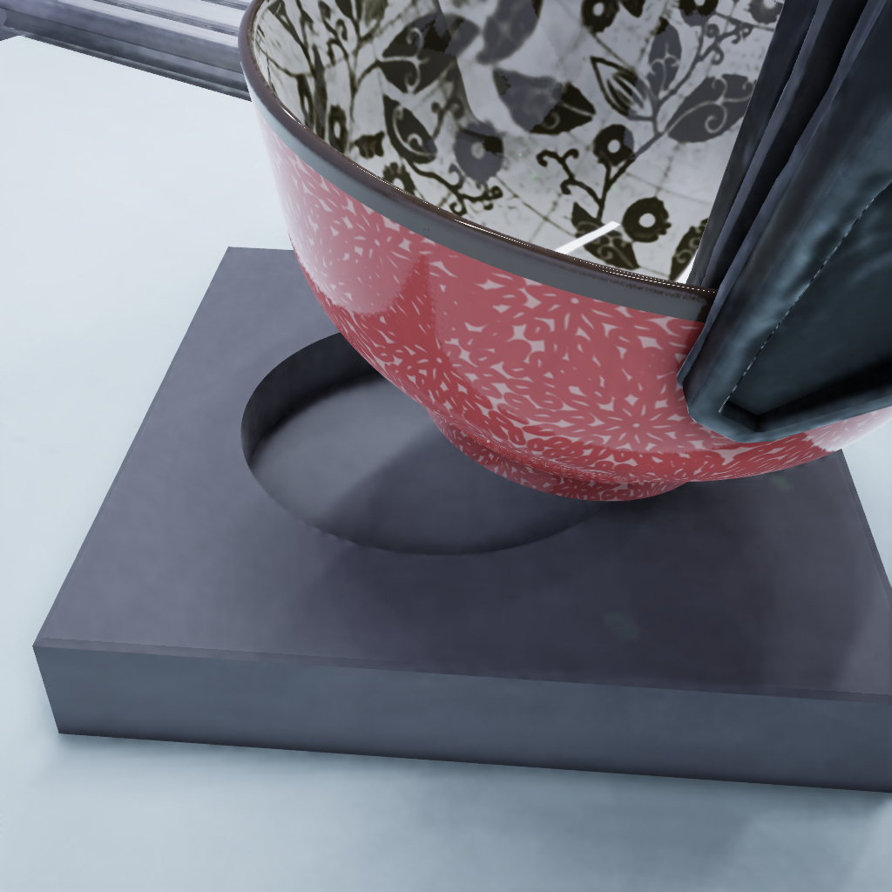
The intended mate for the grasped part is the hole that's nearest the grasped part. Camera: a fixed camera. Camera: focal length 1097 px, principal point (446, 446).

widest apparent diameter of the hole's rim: 397 px
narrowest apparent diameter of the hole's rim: 236 px
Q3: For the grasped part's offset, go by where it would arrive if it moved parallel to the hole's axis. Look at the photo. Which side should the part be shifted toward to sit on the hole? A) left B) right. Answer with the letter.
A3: A
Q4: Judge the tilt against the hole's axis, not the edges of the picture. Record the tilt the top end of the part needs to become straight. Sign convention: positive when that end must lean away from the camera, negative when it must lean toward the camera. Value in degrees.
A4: 2°
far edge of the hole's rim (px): (454, 318)
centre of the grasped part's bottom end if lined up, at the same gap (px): (440, 372)
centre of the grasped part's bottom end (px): (567, 400)
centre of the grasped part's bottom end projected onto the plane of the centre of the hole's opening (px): (562, 448)
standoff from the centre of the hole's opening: 10.6 mm
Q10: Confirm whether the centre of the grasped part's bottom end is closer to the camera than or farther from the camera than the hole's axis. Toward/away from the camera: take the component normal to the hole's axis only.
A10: closer
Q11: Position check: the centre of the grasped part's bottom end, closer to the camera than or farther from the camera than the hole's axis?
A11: closer
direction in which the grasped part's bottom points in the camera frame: [-0.15, 0.76, 0.63]
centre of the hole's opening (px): (439, 419)
